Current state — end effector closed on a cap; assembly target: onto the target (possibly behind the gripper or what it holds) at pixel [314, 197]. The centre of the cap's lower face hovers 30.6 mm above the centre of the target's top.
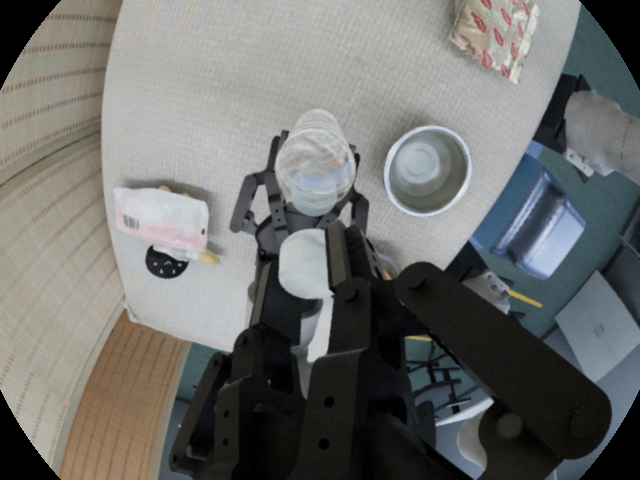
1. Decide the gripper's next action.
Swing the cap's back end 2 degrees left and 4 degrees toward the camera, pivoting on its leading end. Move the cap 15.1 mm toward the camera. Then guide it straight on.
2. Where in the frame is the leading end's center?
[312, 254]
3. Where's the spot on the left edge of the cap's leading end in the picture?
[279, 254]
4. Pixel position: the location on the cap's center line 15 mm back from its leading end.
[313, 278]
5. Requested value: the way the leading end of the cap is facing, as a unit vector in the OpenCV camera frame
[-0.05, -0.65, 0.76]
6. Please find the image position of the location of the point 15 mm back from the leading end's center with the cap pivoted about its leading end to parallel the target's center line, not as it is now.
[311, 276]
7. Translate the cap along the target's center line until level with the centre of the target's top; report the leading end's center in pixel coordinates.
[313, 220]
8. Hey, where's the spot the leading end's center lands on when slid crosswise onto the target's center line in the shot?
[313, 227]
